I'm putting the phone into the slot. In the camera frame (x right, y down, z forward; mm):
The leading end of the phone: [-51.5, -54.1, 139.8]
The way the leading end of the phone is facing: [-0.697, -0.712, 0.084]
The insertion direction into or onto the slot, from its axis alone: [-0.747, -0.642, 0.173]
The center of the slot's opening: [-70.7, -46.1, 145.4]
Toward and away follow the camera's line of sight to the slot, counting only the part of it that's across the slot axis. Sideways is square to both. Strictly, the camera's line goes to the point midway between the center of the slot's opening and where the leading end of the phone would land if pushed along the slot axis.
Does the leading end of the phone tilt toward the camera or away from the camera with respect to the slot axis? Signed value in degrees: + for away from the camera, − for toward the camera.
-5
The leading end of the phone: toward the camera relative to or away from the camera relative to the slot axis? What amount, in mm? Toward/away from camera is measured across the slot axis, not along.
toward, 4.1 mm
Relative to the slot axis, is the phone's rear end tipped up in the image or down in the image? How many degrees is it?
down, 5°
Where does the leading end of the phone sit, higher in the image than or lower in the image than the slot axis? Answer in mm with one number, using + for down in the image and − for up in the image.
-18.5
